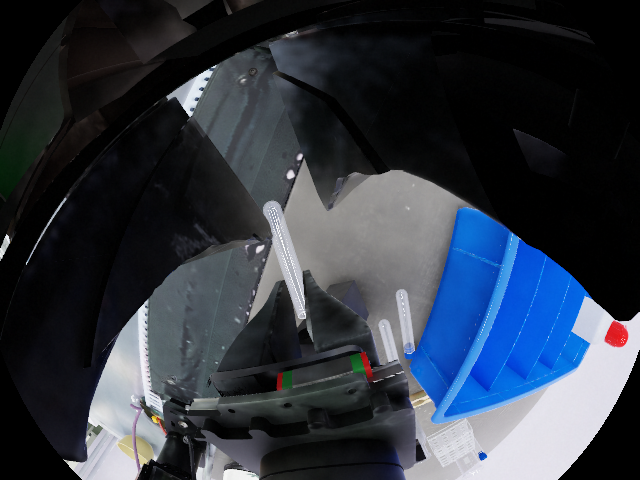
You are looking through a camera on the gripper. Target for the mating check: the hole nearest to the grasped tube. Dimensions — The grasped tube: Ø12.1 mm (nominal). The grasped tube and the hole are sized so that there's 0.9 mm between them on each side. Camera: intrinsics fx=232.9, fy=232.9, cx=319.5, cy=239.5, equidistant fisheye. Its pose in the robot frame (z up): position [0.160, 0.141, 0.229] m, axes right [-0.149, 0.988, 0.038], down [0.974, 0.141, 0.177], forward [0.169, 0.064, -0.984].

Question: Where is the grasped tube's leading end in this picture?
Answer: (306, 314)
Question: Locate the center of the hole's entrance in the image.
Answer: (305, 333)
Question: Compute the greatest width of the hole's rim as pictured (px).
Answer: 21
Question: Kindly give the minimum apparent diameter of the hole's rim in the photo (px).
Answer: 10
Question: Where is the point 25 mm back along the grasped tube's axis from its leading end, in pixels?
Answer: (294, 279)
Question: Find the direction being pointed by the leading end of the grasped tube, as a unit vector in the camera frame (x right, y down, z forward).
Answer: [0.29, 0.95, 0.09]
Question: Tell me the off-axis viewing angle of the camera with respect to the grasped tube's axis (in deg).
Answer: 68
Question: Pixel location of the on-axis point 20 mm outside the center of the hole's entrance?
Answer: (292, 309)
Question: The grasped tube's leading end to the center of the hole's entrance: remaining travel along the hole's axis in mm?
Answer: 11 mm
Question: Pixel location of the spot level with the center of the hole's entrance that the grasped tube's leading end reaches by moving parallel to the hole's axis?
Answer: (313, 327)
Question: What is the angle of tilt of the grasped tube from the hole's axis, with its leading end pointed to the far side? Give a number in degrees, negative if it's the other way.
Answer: -3
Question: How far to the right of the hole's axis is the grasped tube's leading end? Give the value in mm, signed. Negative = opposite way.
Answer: +7
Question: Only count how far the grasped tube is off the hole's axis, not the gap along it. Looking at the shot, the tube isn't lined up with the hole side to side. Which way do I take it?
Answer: Left
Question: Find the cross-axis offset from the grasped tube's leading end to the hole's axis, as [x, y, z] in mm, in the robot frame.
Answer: [3.2, -5.0, 3.6]
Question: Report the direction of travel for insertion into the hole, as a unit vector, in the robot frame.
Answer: [0.84, 0.54, 0.00]
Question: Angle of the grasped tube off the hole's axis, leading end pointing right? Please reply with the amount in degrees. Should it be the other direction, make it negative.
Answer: -8
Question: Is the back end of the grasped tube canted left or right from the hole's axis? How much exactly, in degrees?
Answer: 8 degrees right
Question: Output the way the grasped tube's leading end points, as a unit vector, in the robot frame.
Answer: [0.90, 0.43, 0.09]
